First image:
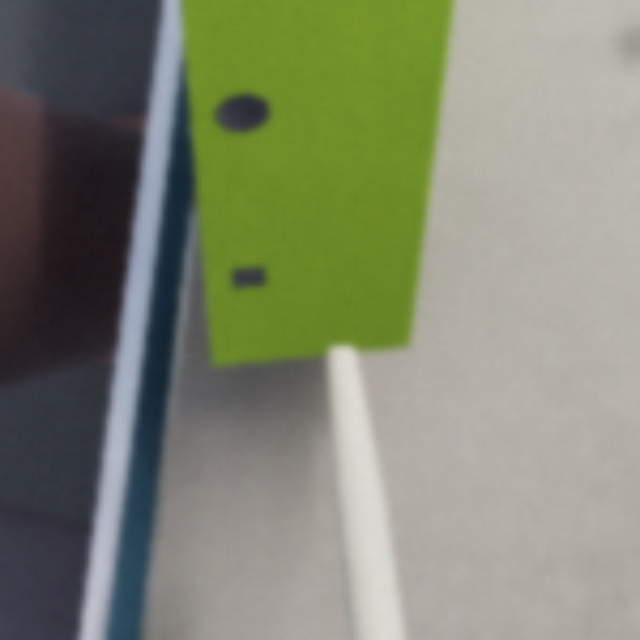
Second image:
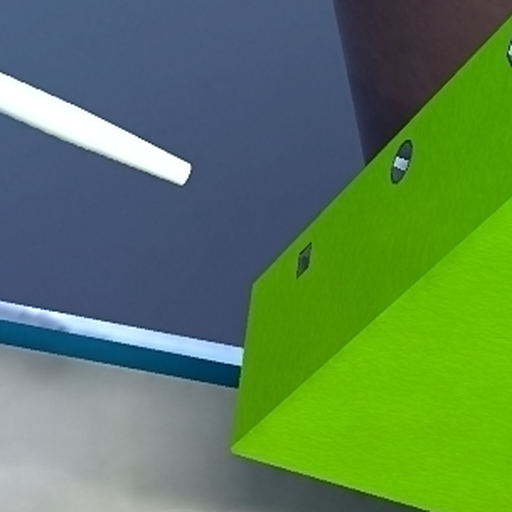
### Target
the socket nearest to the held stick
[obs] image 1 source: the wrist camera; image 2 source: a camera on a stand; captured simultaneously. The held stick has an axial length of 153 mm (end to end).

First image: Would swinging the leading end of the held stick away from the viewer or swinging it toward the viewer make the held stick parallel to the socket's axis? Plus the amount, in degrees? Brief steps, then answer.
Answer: Leading end at (340, 351)
20 mm back along its center line: (362, 520)
If it were straight, that would be at (370, 530)
The difference has a component of 10.2 px toward the viewer
At about 4.49 px/mm, that's 10.2 / 4.49 = 2.3 mm
Its rear end leans asin(2.3 / 20) = 7° that way, so its leading end points away from the viewer
Final answer: Toward, 7 deg
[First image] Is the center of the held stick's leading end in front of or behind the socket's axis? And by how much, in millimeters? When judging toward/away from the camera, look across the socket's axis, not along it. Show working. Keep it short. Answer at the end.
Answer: The first image: leading end at (340, 351), socket at (242, 113)
The second image: leading end at (187, 175), socket at (401, 161)
Let g be the gap along the axis, d the offset away from the first image's camera, and s the offset to the right in the first image
s ≈ 6.8 mm
In the first image it looks 26.6 mm out along the axis: 0.74 g + 0.67 d - 0.02 s = 26.6
In the second image it looks 11.2 mm across the axis (down is positive): 0.65 d + 0.76 s = 11.2
Solving: g = 27.7 mm, d = 9.3 mm
Final answer: Behind, 9.3 mm
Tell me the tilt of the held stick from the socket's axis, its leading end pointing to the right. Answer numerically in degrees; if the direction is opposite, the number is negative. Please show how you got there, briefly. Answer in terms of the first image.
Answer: Leading end at (340, 351)
20 mm back along its center line: (362, 520)
If it were straight, that would be at (370, 530)
The difference has a component of 7.5 px to the left
At about 10.48 px/mm, that's 7.5 / 10.48 = 0.7 mm
Its rear end leans asin(0.7 / 20) = 2° that way, so its leading end points to the right
Final answer: 2
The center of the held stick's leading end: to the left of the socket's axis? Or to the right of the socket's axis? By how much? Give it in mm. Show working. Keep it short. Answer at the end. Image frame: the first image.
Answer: Leading end at (340, 351), socket at (242, 113)
Gap along the axis ≈ 27.7 mm
Pushed straight in, it lands at (306, 155)
Its miss has a component of 57.3 px to the right
Scale that way ≈ 8.39 px/mm
Offset = 57.3 / 8.39 = 6.8 mm
Final answer: Right, 6.8 mm
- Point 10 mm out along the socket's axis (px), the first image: (251, 179)
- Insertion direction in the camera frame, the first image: [-0.09, -0.73, 0.68]
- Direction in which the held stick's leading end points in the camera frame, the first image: [-0.04, -0.65, 0.76]
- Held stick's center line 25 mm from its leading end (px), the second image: (25, 103)
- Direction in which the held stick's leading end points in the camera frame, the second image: [0.87, 0.38, 0.30]
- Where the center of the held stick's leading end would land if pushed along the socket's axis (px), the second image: (369, 235)
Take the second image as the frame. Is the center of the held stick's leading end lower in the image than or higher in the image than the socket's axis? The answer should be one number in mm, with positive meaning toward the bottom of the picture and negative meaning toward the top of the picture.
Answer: 11.1
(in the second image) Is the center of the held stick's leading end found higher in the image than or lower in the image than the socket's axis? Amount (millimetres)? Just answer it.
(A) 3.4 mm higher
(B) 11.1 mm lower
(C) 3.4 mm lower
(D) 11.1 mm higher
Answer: B
